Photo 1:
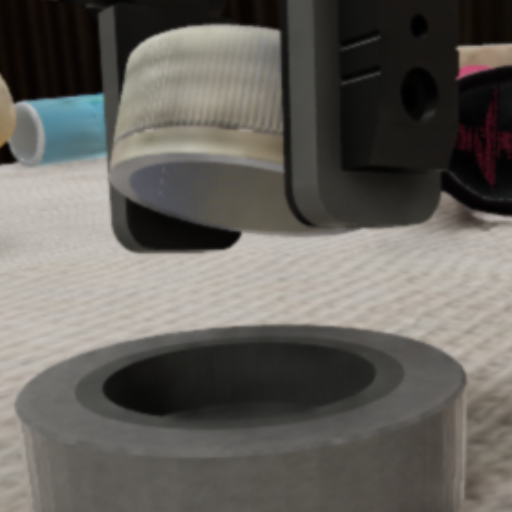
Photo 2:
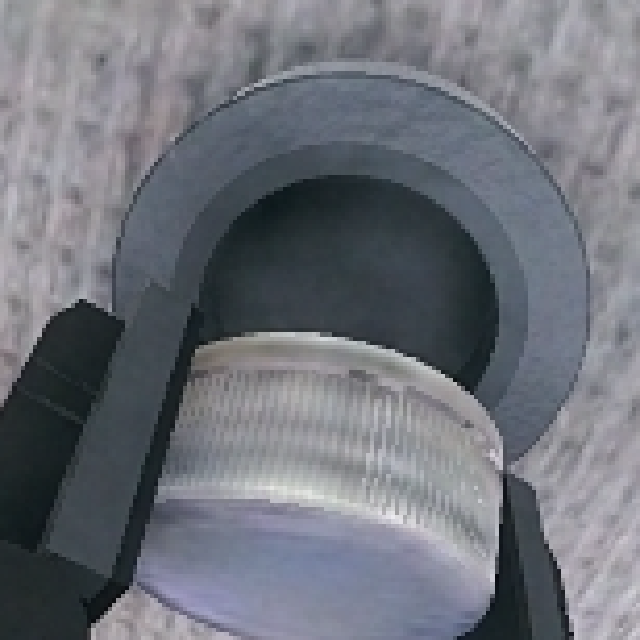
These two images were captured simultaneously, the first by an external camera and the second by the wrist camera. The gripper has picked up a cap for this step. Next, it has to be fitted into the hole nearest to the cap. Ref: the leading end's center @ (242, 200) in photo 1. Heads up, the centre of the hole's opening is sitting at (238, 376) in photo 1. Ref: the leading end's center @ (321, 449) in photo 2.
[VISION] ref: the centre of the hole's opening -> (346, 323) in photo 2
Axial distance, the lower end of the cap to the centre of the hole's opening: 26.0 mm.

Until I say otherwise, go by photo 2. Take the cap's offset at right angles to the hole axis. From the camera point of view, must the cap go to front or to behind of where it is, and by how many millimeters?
To front, 4.2 mm
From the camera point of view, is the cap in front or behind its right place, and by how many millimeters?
Behind, 4.2 mm
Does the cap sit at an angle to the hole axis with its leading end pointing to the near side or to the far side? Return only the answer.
near side
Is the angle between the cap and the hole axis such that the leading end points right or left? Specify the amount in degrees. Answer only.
0°
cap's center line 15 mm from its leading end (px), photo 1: (257, 100)
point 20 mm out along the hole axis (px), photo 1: (230, 245)
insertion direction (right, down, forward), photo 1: [0.06, 0.92, 0.38]
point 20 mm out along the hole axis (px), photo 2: (334, 392)
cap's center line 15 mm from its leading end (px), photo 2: (298, 570)
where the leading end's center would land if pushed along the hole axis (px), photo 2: (340, 349)
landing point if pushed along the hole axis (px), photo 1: (252, 369)
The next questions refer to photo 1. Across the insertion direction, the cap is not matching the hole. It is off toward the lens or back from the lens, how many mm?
Back from the lens, 3.6 mm.
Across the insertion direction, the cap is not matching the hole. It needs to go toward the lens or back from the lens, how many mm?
Toward the lens, 3.6 mm.
